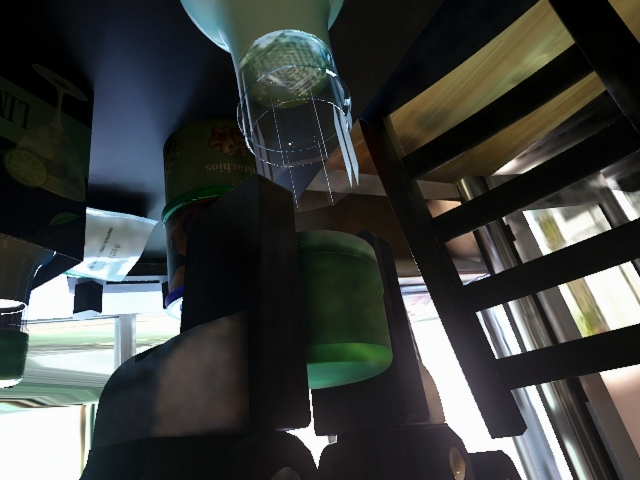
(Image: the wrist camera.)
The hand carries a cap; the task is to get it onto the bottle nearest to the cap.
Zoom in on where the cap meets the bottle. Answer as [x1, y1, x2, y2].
[120, 50, 430, 360]
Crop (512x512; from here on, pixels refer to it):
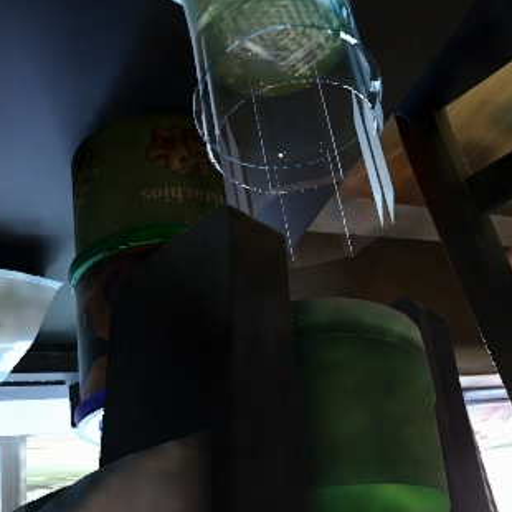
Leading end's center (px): [310, 354]
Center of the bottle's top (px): [315, 226]
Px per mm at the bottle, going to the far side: 4.3
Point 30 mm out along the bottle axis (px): [369, 470]
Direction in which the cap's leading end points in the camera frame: [-0.11, -0.86, 0.49]
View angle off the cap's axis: 64°

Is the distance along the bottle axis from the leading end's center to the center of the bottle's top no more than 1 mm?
No
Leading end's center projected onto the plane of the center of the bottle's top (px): [287, 239]

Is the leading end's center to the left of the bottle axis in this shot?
Yes

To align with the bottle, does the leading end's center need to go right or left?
Right

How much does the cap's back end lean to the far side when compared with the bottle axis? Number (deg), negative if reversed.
-6

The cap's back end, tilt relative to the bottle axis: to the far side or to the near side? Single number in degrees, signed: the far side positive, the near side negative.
-6

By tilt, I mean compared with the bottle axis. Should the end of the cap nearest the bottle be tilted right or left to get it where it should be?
left

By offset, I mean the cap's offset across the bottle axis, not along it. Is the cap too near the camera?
No

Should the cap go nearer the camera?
Yes
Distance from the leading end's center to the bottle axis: 4.1 mm
